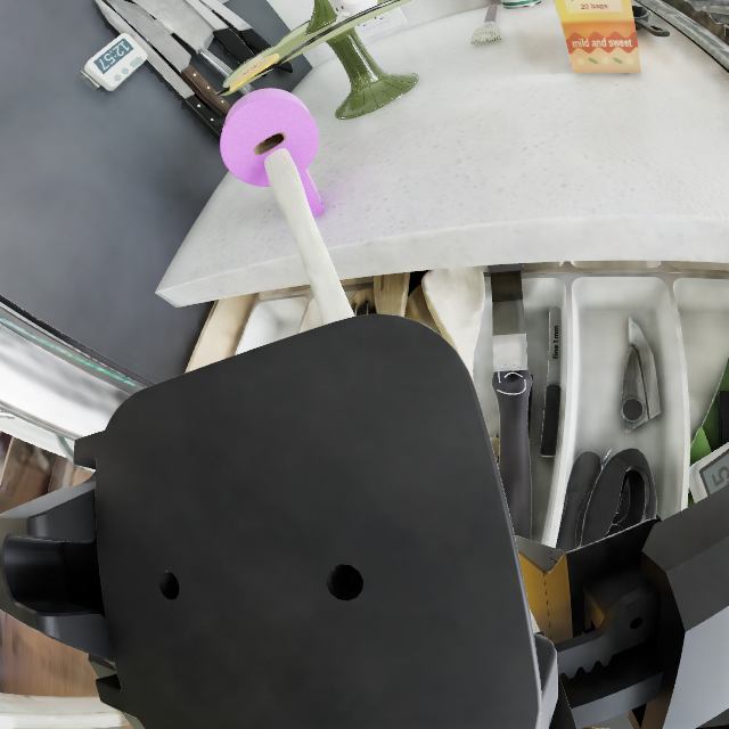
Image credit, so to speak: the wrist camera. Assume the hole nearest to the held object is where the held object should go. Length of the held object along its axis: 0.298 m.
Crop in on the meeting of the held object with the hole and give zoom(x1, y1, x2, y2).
zoom(210, 80, 330, 200)
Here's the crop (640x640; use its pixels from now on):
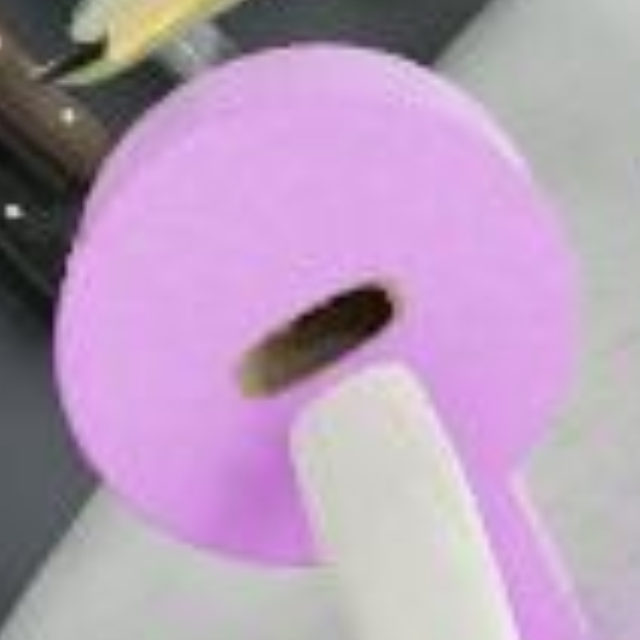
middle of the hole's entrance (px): x=318, y=338
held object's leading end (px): x=346, y=391
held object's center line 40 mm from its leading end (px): x=407, y=561
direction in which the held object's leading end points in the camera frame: [-0.34, -0.87, 0.35]
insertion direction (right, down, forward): [-0.26, -0.78, 0.58]
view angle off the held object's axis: 34°

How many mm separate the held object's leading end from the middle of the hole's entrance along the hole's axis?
Hard to tell from this far: about 0 to 21 mm. A closer look would settle it.
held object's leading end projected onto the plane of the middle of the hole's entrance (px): x=340, y=358

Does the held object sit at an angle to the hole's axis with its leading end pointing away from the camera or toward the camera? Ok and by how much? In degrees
toward, 14°

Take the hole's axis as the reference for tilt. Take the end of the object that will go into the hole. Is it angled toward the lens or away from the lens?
Toward the lens

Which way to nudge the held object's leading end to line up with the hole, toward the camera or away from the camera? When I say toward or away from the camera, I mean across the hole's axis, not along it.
toward

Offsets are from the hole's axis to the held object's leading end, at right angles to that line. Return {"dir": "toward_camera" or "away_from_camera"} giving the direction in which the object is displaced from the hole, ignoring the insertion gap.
{"dir": "away_from_camera"}
